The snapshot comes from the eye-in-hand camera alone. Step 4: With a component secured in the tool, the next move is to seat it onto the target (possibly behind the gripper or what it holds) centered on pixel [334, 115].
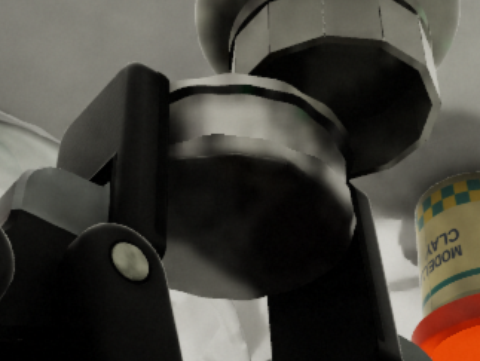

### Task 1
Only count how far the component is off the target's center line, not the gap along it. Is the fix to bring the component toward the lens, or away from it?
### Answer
Toward the lens, 7 mm.
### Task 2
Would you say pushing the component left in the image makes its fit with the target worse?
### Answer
Yes
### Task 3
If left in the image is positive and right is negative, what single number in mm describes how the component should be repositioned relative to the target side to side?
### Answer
-17 mm
